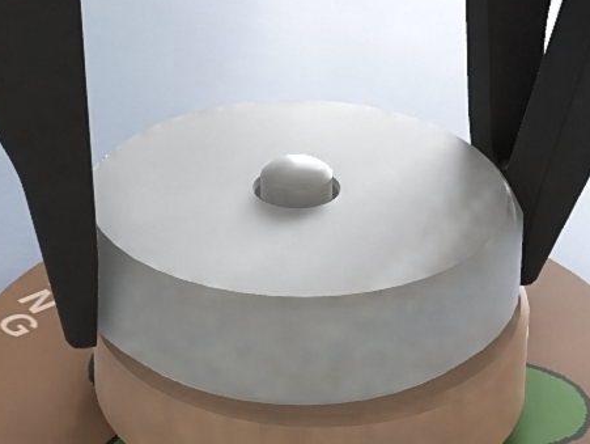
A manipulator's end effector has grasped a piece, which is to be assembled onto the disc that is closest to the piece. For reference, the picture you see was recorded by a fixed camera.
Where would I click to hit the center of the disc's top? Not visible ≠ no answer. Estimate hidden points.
(308, 288)
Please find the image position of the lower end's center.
(296, 290)
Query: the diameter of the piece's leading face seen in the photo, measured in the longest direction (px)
418 px
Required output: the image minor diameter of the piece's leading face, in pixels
217 px
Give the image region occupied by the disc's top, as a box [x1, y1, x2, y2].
[91, 183, 529, 418]
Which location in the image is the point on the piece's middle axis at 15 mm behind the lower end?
(296, 187)
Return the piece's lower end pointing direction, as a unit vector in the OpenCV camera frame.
[0.02, 0.94, 0.34]
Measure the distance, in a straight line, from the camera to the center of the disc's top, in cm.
23.7 cm
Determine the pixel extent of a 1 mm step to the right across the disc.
7.6
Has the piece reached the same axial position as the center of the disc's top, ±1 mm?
Yes
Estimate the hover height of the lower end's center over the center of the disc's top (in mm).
0.7 mm
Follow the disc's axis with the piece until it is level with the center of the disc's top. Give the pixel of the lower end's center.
(296, 295)
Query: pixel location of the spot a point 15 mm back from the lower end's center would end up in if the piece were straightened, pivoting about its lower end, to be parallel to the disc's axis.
(297, 188)
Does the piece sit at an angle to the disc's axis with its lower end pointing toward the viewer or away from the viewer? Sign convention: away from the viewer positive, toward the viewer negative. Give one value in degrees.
-1
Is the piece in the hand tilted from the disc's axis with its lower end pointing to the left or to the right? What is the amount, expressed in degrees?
0°
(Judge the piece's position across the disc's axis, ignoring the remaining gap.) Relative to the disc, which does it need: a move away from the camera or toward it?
away
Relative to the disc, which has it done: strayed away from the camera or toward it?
toward
